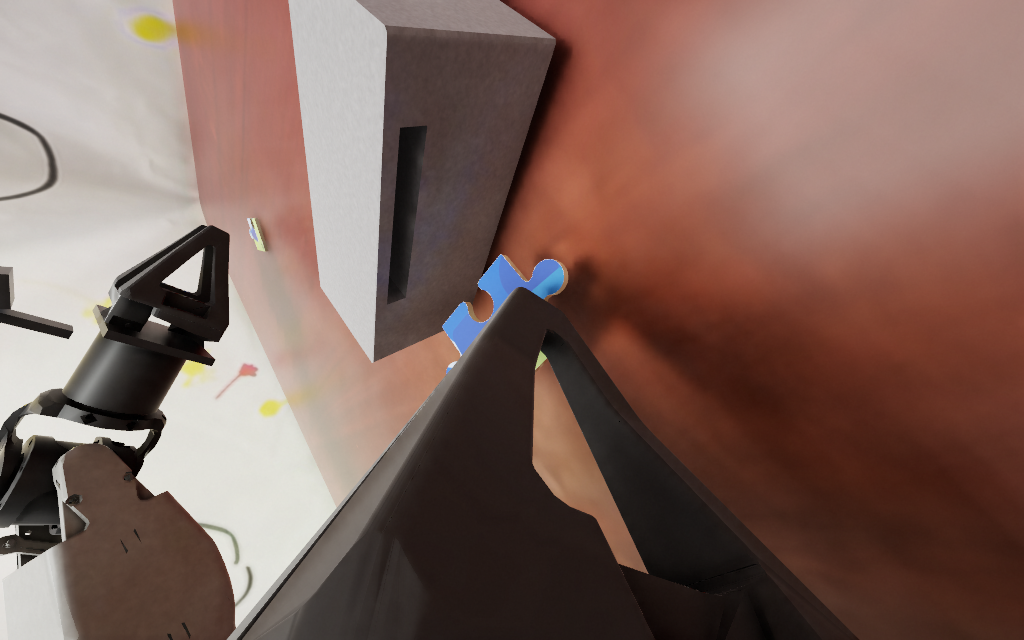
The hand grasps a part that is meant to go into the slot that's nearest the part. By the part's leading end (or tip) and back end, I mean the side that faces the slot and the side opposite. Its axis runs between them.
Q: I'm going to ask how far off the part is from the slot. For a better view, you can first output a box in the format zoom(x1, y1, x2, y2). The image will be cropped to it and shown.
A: zoom(190, 20, 580, 410)
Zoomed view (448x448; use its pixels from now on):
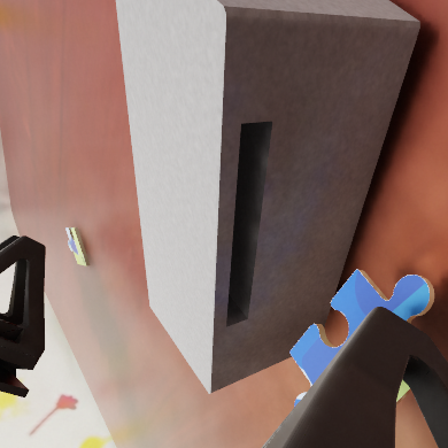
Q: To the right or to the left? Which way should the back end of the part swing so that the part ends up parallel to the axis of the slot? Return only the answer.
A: right
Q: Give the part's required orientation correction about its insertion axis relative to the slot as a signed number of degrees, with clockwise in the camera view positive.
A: -27°
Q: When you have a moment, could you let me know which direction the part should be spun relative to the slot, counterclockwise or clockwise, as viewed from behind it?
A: Counterclockwise
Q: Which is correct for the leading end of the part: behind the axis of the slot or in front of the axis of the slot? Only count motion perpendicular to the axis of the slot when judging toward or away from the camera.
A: behind
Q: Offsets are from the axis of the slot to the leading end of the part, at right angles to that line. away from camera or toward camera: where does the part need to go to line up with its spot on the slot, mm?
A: toward camera, 21.1 mm
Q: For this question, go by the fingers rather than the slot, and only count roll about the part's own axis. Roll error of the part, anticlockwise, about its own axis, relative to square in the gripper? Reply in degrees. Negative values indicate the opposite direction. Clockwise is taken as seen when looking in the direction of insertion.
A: -5
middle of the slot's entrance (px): [245, 242]
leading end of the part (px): [324, 312]
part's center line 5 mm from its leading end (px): [335, 327]
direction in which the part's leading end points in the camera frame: [-0.58, -0.74, 0.35]
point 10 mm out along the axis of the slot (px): [270, 272]
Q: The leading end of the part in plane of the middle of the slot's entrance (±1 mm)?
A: no
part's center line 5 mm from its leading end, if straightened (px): [336, 326]
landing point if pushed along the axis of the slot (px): [292, 275]
